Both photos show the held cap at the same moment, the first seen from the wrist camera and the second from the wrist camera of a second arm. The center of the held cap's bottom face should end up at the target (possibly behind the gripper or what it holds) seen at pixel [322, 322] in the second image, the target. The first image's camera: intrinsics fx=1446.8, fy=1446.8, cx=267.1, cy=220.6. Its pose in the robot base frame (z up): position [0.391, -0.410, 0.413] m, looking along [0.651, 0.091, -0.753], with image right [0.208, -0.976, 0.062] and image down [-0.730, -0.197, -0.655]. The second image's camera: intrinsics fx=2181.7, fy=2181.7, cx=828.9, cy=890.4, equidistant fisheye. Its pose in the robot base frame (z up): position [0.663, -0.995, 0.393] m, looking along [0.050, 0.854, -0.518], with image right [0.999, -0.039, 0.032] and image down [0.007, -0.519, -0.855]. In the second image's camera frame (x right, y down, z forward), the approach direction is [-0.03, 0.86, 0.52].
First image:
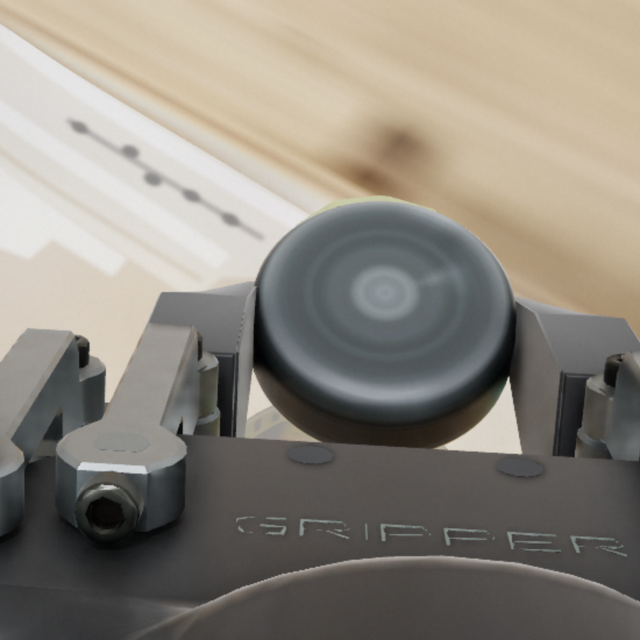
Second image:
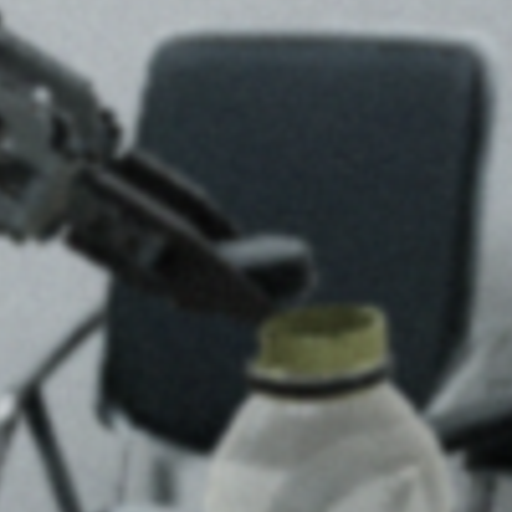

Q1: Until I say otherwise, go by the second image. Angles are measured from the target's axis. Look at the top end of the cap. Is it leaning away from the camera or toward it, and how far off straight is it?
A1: Away from the camera, 4 degrees
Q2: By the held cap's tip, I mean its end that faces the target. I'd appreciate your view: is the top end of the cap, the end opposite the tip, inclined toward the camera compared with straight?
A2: No
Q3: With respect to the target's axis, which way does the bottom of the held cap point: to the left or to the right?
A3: right
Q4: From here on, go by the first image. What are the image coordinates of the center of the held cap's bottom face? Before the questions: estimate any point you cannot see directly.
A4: (379, 343)
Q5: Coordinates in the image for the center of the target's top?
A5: (383, 271)
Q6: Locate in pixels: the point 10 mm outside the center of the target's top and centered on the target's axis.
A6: (390, 233)
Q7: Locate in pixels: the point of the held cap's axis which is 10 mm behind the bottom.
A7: (383, 306)
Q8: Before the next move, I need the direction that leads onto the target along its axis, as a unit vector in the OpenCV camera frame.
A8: [-0.06, 0.65, 0.75]
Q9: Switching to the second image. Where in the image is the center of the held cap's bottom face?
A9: (243, 296)
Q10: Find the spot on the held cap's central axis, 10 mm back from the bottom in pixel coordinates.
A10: (239, 261)
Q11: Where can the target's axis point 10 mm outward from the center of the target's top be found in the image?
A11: (320, 288)
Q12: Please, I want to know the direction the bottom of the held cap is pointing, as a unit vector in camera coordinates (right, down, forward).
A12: [0.02, 0.88, 0.47]
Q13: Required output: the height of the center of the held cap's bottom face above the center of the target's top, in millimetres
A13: 8.9
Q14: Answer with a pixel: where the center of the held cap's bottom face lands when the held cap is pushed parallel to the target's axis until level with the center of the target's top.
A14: (245, 326)
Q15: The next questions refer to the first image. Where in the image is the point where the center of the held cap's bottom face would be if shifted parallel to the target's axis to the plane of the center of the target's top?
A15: (372, 375)
